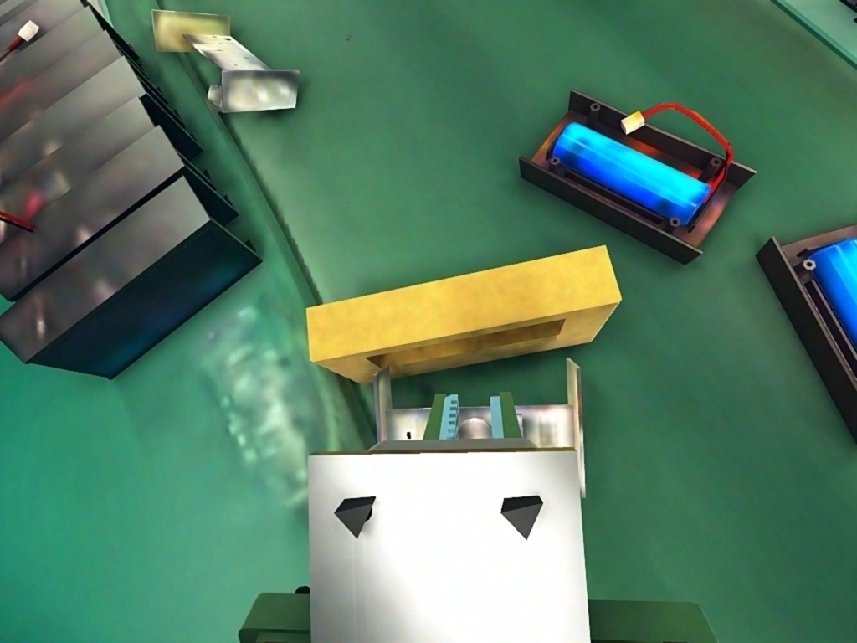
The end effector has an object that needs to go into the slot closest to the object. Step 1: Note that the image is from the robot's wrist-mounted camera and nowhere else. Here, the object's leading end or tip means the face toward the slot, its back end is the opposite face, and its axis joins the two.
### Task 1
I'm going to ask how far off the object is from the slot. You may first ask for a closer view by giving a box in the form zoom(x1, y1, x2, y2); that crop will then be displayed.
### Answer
zoom(310, 160, 710, 560)
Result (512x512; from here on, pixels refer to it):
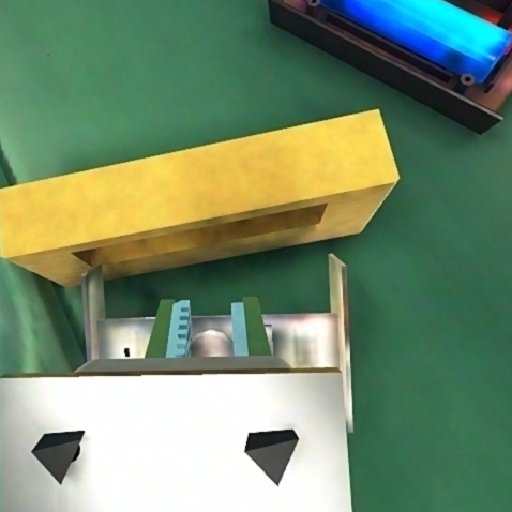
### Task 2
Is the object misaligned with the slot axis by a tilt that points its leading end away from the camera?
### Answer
no
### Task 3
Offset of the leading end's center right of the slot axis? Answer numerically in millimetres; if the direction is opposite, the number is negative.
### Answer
1.8
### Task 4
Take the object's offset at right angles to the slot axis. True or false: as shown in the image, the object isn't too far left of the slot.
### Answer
True
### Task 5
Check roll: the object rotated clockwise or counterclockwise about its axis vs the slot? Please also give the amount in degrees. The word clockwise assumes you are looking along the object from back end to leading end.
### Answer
0°
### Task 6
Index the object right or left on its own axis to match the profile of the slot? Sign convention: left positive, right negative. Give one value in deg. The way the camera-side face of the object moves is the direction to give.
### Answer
0
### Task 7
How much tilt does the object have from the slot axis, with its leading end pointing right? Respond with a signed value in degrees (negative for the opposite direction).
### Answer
7
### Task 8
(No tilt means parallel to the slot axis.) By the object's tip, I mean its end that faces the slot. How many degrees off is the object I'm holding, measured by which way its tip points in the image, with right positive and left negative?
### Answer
7°
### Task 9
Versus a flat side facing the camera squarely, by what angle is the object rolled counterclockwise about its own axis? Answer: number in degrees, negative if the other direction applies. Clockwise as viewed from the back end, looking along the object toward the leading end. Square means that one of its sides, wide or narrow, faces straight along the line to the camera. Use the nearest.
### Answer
3
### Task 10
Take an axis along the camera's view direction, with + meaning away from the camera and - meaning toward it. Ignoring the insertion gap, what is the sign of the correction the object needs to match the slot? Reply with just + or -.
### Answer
+
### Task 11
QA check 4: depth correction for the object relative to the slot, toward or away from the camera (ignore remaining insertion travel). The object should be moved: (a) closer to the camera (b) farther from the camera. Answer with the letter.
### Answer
b
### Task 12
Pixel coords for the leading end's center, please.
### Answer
(210, 264)
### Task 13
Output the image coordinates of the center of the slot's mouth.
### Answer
(199, 237)
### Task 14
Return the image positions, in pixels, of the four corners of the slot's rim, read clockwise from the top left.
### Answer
(70, 252), (328, 202), (319, 223), (91, 266)
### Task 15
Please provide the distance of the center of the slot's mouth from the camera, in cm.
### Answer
16.8 cm
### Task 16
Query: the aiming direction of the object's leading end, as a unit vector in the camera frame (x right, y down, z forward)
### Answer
[-0.06, -1.00, -0.06]
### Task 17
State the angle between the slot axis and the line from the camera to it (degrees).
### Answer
76°
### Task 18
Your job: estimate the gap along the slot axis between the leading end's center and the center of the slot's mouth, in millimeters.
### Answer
8.8 mm
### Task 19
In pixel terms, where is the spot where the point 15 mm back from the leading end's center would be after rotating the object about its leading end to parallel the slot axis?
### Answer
(220, 317)
